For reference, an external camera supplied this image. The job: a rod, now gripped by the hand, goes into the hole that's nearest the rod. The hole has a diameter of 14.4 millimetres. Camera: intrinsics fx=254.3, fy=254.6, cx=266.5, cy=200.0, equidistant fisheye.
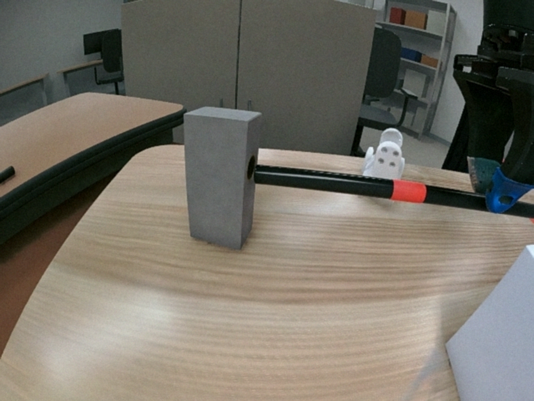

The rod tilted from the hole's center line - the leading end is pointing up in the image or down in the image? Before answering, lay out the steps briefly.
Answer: Leading end at (255, 174)
50 mm back along its center line: (341, 183)
If it were straight, that would be at (340, 191)
The difference has a component of 8.3 px up in the image
At about 1.78 px/mm, that's 8.3 / 1.78 = 4.7 mm
Its back end leans asin(4.7 / 50) = 5° that way, so its leading end points down in the image
So: Down

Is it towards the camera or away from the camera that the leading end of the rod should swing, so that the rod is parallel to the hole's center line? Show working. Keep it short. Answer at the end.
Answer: If it were straight, the rod would be seen about 76° from end-on
It's seen about 78° from end-on
Its back end leans 78 - 76 = 2° away from the camera, so its leading end points towards the camera
So: Away
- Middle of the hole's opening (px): (251, 167)
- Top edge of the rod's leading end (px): (255, 164)
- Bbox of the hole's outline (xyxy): [247, 155, 255, 179]
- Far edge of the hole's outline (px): (254, 168)
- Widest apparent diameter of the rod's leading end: 19 px
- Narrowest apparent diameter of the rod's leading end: 4 px
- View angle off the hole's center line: 75°
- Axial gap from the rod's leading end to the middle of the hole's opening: 2.4 mm
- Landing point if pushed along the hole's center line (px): (251, 173)
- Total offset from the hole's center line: 3.8 mm
